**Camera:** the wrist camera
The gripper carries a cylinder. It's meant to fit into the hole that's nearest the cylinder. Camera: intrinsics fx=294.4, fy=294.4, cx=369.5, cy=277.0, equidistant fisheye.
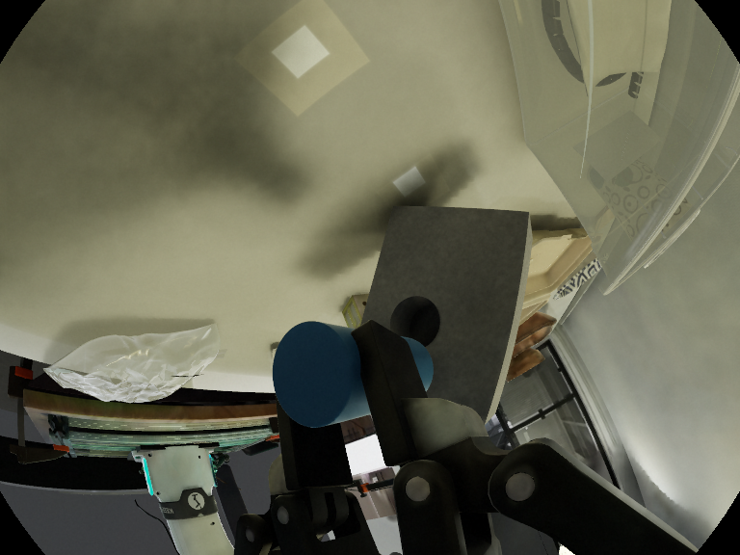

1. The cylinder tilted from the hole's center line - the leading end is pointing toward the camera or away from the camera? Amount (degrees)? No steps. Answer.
Away, 1 degree
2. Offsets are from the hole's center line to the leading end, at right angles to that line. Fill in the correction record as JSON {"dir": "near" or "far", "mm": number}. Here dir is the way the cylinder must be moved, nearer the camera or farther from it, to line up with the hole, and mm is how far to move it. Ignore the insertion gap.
{"dir": "far", "mm": 12.9}
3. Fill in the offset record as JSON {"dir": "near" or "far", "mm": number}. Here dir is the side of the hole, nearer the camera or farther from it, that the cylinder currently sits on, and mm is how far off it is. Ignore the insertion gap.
{"dir": "near", "mm": 12.9}
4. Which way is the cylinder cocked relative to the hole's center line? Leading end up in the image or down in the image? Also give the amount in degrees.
Up, 1 degree
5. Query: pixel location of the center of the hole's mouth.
[414, 322]
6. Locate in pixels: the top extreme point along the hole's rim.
[418, 296]
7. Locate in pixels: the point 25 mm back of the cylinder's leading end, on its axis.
[372, 372]
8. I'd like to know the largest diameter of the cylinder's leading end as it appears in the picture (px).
66 px
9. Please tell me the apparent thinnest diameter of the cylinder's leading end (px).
60 px
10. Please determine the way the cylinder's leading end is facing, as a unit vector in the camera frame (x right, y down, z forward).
[0.52, 0.24, 0.82]
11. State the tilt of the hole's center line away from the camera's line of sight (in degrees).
25 degrees
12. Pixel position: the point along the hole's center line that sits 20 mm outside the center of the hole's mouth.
[397, 317]
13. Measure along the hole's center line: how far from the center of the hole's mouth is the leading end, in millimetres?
31.2 mm
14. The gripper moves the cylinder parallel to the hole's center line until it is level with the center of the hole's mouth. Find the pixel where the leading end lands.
[428, 369]
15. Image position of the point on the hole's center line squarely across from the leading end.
[386, 313]
